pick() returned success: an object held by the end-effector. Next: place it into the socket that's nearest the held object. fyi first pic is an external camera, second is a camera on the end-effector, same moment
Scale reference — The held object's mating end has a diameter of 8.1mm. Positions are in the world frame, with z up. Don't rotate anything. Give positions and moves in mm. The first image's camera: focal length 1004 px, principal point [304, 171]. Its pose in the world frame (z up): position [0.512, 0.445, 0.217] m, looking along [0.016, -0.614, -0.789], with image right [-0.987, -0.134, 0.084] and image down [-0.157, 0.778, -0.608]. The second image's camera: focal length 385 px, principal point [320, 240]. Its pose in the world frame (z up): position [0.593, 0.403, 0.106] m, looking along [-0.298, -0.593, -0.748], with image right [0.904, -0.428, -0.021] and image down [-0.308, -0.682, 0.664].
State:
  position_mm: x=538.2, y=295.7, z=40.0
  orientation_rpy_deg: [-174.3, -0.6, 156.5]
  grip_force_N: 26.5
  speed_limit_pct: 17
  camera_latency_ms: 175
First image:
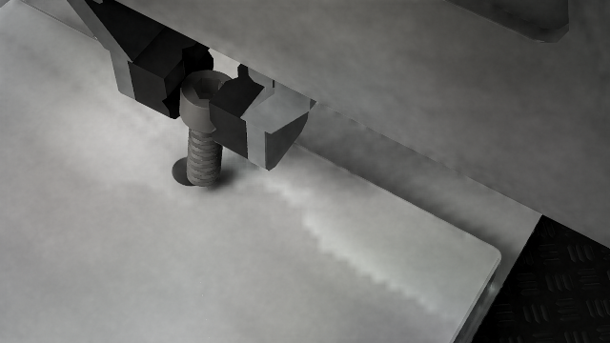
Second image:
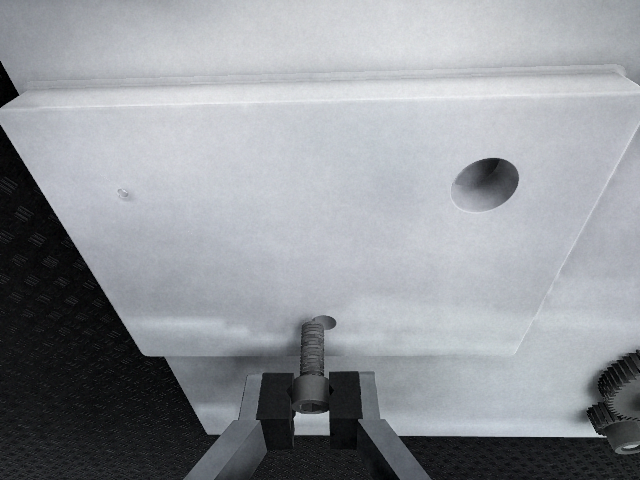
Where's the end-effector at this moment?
x=538.2, y=295.7, z=40.0
